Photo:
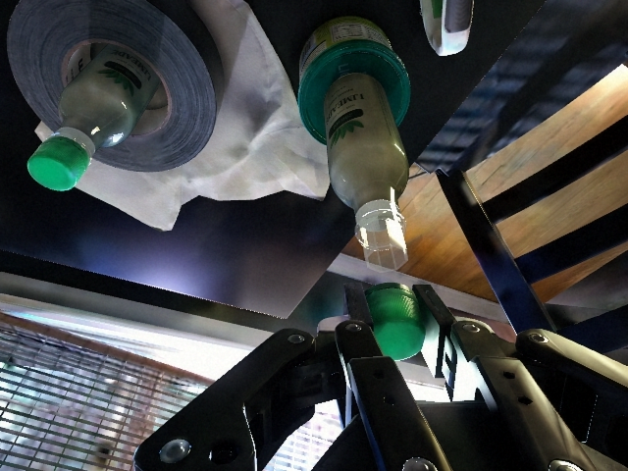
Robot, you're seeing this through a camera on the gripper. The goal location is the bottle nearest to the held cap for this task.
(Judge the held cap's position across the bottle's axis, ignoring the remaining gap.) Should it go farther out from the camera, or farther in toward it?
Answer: Farther in toward the camera, 2 mm.
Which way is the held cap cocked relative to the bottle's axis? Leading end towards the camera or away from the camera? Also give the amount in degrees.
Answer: Away, 11 deg
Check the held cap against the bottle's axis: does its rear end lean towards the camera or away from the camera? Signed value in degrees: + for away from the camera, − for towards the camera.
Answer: -11
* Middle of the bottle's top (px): [386, 258]
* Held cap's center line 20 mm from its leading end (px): [394, 340]
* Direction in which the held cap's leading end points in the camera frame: [0.01, -0.57, 0.82]
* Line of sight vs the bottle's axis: 50 deg
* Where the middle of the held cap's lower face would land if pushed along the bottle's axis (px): [379, 263]
